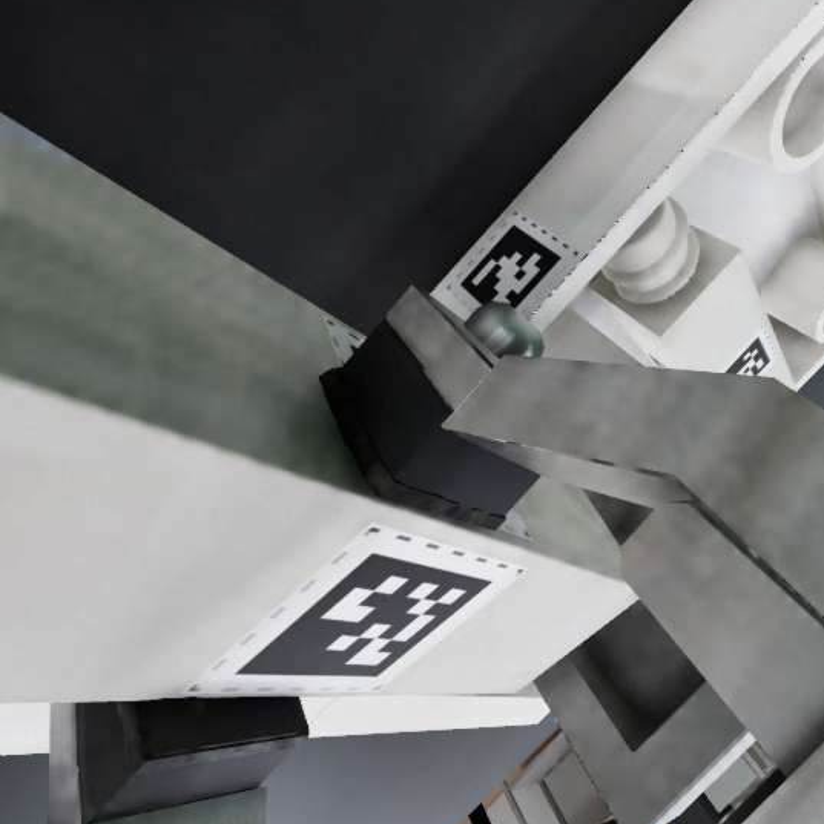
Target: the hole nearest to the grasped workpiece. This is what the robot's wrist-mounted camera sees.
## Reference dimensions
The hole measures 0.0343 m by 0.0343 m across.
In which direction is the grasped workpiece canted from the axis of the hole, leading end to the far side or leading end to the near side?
near side

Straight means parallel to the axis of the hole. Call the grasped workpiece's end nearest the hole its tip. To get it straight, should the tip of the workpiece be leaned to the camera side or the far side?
Lean it 2° to the far side.

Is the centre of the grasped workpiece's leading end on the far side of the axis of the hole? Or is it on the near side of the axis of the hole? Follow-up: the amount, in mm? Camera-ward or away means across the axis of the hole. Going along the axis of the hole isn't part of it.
13 mm to the far side

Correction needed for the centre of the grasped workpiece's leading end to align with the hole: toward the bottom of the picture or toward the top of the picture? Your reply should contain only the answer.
down

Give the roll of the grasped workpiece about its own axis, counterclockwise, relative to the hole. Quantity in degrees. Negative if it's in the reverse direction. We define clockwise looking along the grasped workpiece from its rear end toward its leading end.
-8

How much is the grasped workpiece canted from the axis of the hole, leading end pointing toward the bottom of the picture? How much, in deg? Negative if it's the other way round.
1

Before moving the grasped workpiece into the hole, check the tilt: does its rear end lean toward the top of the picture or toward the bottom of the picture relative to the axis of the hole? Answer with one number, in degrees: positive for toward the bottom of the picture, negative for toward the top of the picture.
-1

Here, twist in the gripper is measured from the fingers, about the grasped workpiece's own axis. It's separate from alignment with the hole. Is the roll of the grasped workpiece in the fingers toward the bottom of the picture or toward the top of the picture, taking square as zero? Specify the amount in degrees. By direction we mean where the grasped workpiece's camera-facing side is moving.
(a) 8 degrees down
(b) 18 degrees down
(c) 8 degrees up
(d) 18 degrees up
a

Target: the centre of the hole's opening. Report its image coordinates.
(633, 599)

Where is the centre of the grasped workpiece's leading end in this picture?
(539, 565)

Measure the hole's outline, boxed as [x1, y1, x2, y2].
[523, 472, 774, 753]

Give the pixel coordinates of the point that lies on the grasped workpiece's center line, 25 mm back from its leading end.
(458, 541)

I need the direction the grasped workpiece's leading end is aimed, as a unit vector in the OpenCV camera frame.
[0.57, 0.43, 0.70]

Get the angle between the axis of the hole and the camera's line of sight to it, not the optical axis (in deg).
20

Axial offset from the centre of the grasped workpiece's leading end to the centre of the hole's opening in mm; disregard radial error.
14 mm

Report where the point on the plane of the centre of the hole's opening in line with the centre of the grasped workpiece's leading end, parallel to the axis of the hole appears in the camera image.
(573, 574)

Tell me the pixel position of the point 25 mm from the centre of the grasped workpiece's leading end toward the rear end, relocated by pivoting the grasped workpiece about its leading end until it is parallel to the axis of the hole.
(461, 544)
